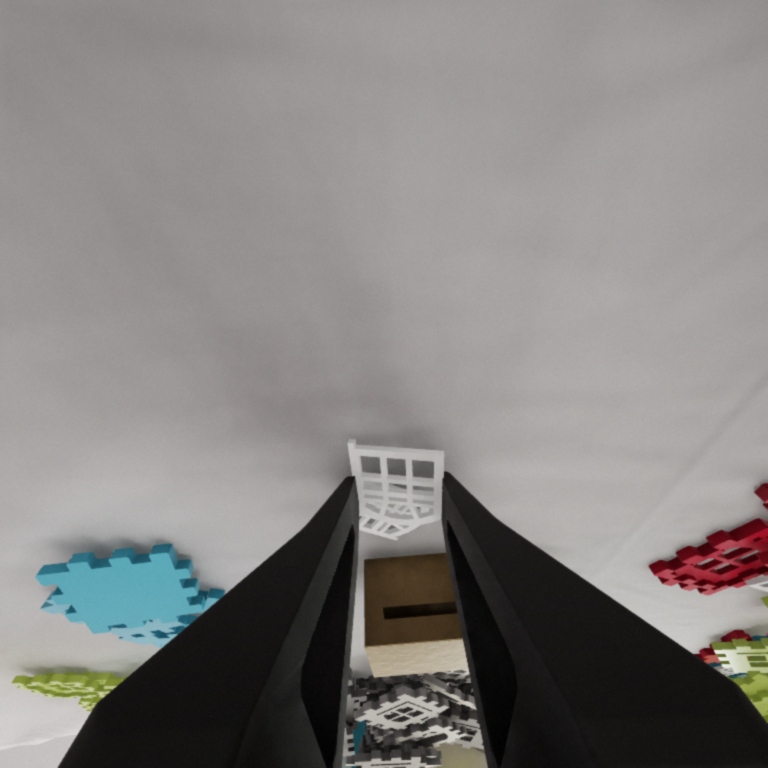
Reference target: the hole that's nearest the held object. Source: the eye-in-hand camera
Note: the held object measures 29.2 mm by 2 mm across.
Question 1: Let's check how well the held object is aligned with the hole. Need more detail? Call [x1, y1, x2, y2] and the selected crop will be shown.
[270, 380, 530, 640]
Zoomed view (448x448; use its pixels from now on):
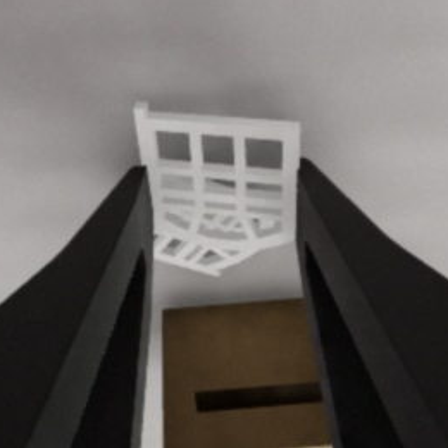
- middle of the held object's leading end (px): [223, 245]
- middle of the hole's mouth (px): [263, 396]
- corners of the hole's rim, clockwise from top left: [193, 392], [329, 380], [333, 401], [194, 412]
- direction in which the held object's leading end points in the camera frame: [0.07, 0.88, 0.47]
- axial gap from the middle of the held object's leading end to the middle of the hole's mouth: 40 mm
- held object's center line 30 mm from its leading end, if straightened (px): [217, 151]
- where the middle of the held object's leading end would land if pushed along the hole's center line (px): [229, 334]
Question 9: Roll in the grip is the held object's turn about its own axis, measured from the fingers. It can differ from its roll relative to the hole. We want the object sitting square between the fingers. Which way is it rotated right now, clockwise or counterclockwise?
Right now it's rotated clockwise, by 11°.
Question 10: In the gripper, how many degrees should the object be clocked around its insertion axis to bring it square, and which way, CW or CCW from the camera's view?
11° CCW
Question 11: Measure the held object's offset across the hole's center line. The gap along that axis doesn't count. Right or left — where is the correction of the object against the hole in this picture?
Right
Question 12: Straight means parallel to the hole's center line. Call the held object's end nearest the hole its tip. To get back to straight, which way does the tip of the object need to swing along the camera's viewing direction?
Away from the camera
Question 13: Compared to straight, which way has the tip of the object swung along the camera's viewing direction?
Toward the camera
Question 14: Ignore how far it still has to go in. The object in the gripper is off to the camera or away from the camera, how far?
Away from the camera, 13 mm.
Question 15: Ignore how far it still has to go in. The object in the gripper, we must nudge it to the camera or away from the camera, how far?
To the camera, 13 mm.
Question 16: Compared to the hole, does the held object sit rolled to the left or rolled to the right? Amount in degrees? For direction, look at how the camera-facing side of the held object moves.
left, 13°
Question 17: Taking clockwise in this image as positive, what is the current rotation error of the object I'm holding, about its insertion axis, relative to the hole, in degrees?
+13°
